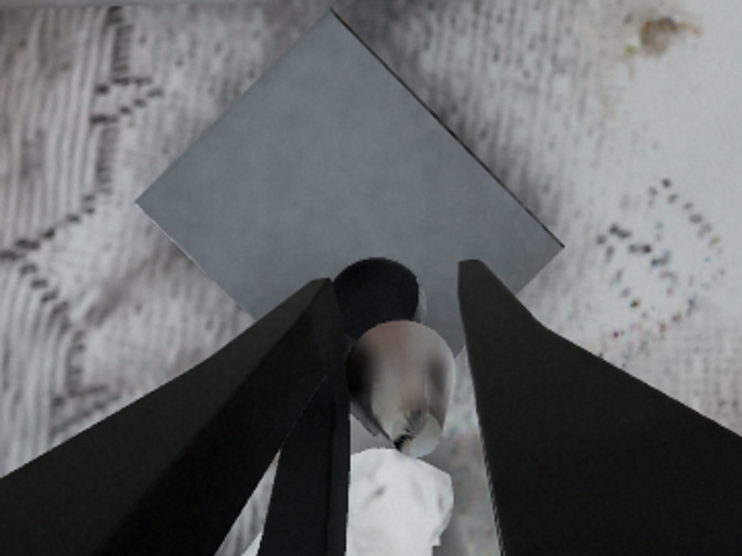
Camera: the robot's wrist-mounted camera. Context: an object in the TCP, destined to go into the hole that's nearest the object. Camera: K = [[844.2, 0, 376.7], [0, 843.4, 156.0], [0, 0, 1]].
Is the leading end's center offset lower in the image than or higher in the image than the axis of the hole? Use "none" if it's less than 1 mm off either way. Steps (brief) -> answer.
Leading end at (399, 373), hole at (376, 308)
Gap along the axis ≈ 27.9 mm
Pushed straight in, it lands at (385, 325)
Its miss has a component of 17.8 px down in the image
Scale that way ≈ 5.67 px/mm
Offset = 17.8 / 5.67 = 3.1 mm
Final answer: lower
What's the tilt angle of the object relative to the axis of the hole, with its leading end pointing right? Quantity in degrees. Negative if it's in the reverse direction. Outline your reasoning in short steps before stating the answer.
Leading end at (399, 373)
10 mm back along its center line: (409, 404)
If it were straight, that would be at (406, 396)
The difference has a component of 2.7 px right
At about 7.66 px/mm, that's 2.7 / 7.66 = 0.4 mm
Its back end leans asin(0.4 / 10) = 2° that way, so its leading end points left
Final answer: -2
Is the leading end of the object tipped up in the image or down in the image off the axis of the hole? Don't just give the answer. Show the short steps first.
Leading end at (399, 373)
10 mm back along its center line: (409, 404)
If it were straight, that would be at (406, 396)
The difference has a component of 8.2 px down in the image
At about 7.58 px/mm, that's 8.2 / 7.58 = 1.1 mm
Its back end leans asin(1.1 / 10) = 6° that way, so its leading end points up in the image
Final answer: up
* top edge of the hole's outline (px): (376, 257)
